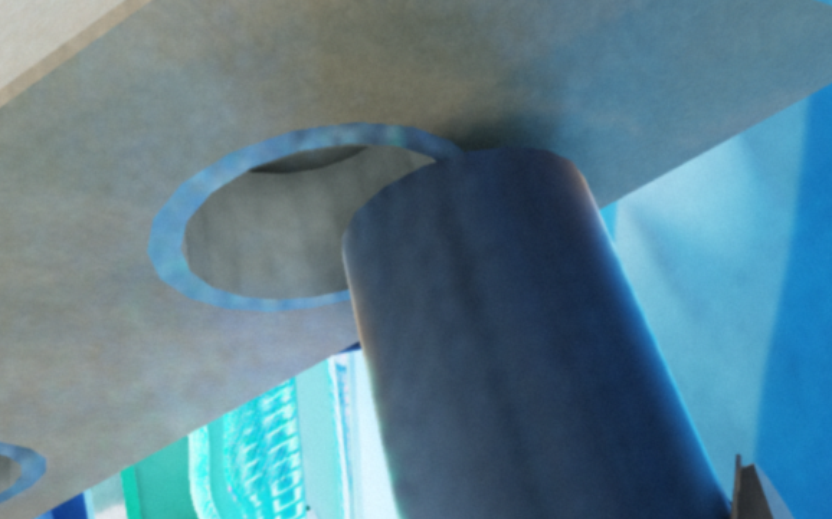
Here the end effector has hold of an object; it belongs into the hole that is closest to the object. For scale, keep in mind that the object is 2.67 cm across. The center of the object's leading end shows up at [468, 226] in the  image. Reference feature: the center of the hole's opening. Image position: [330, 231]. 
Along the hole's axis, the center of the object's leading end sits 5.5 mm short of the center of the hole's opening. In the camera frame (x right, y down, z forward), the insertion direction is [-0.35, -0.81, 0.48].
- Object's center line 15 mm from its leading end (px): [510, 355]
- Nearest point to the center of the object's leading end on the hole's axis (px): [342, 274]
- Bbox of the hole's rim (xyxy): [183, 144, 458, 298]
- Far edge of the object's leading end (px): [475, 278]

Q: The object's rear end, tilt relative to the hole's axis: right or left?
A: Left

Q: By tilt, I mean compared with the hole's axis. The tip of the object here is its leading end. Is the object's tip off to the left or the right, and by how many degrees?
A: The right, 3°

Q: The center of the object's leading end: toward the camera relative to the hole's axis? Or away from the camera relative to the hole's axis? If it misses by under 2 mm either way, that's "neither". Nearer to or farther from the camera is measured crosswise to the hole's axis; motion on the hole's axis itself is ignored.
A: neither

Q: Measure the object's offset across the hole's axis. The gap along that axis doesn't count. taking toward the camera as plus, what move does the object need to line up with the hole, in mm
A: -1.6 mm

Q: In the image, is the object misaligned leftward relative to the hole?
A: No
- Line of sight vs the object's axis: 61°
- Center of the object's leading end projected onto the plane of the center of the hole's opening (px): [453, 185]
